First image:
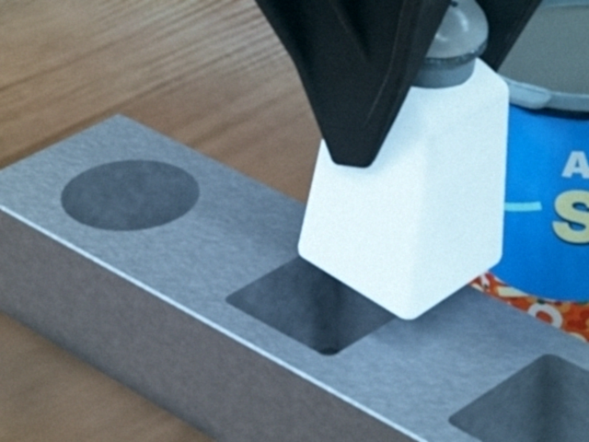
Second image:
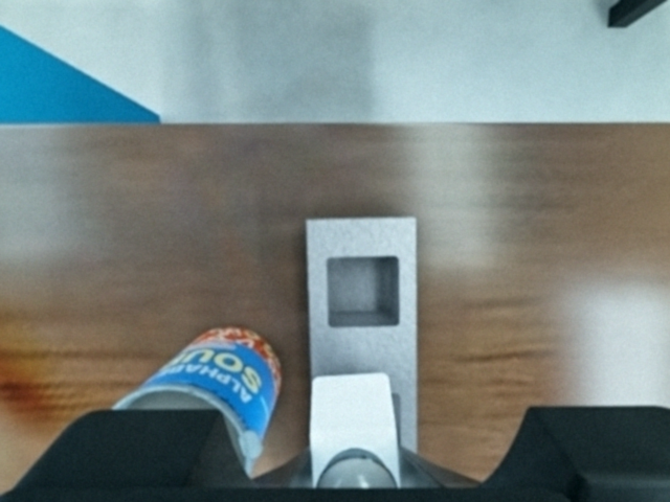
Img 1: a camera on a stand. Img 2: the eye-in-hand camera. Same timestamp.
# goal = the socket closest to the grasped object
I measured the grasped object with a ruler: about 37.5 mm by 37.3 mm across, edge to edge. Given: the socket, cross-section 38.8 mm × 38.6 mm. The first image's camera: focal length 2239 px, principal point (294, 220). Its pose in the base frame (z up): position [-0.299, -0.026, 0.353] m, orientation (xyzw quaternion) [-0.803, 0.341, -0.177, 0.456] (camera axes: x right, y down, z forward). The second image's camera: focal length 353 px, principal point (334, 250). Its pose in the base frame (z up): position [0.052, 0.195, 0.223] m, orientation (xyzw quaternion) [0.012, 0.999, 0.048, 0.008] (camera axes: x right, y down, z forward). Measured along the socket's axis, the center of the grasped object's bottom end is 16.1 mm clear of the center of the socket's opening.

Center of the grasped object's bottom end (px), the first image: (399, 257)
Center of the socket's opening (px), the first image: (327, 297)
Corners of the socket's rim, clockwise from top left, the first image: (220, 299), (326, 240), (434, 294), (329, 358)
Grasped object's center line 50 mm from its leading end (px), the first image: (421, 89)
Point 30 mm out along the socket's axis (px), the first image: (325, 196)
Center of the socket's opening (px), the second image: (365, 426)
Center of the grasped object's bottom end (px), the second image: (352, 411)
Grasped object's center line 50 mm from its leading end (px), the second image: (355, 469)
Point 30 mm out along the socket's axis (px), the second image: (370, 464)
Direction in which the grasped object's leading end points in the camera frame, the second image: [0.03, 0.04, 1.00]
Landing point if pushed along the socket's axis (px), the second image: (351, 395)
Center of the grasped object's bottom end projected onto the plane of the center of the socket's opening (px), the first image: (399, 311)
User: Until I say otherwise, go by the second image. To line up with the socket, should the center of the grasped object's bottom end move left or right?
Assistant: Right
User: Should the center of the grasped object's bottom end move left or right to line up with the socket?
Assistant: Right
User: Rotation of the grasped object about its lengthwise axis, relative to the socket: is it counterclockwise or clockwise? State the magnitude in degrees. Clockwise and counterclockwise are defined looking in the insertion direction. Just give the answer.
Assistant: Counterclockwise, 3 deg
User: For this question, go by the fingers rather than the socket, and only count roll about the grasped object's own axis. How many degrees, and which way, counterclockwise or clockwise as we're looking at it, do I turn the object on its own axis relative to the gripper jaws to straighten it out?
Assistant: 3 degrees clockwise
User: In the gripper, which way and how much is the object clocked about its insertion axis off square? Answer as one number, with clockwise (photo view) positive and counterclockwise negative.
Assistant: -3°
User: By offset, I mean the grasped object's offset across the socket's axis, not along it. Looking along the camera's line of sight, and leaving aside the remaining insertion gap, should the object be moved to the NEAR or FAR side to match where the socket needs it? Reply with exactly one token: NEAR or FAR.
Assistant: FAR
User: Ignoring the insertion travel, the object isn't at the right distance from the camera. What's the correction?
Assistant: Move it farther from the camera.
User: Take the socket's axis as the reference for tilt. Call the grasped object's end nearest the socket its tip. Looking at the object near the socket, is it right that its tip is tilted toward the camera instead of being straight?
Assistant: No
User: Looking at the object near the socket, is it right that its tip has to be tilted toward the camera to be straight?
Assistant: Yes
